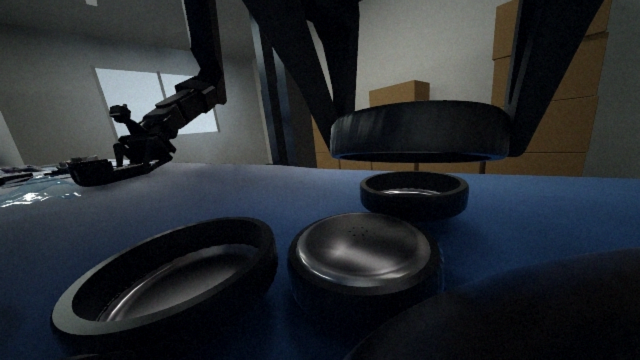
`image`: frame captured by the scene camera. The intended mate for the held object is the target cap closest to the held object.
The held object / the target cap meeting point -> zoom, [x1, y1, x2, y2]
[260, 10, 610, 360]
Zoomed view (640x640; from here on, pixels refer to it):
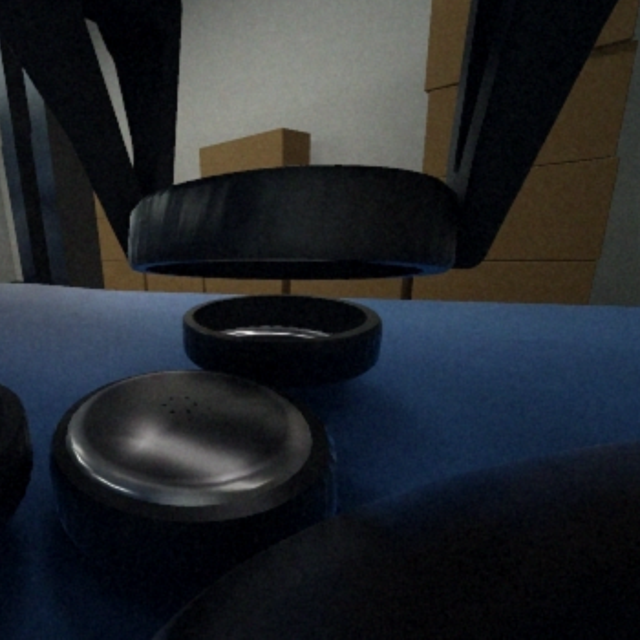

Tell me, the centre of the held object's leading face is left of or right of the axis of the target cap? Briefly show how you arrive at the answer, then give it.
Bottom at (266, 272), target cap at (179, 404)
Gap along the axis ≈ 25.1 mm
Pushed straight on, it lands at (267, 384)
Its miss has a component of 88.8 px right
Scale that way ≈ 4.83 px/mm
Offset = 88.8 / 4.83 = 18.4 mm
Final answer: right

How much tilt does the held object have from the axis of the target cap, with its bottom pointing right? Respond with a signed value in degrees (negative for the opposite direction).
-5

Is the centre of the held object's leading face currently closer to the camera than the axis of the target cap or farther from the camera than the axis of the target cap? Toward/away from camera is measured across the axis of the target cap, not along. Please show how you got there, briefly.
Bottom at (266, 272), target cap at (179, 404)
Gap along the axis ≈ 25.1 mm
Pushed straight on, it lands at (267, 384)
Its miss has a component of 22.8 px farther from the camera
Scale that way ≈ 2.15 px/mm
Offset = 22.8 / 2.15 = 10.6 mm
Final answer: farther

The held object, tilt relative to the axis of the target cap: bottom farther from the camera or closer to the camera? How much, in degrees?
13 deg closer

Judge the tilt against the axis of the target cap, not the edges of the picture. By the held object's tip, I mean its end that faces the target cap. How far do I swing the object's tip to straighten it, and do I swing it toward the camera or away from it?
13°, away from the camera

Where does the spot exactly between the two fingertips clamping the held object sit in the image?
(270, 264)

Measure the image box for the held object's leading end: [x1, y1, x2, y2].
[128, 258, 452, 280]

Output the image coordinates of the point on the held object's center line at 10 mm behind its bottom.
(268, 224)

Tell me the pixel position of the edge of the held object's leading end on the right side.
(432, 275)

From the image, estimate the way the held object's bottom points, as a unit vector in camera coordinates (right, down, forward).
[-0.04, 1.00, 0.04]
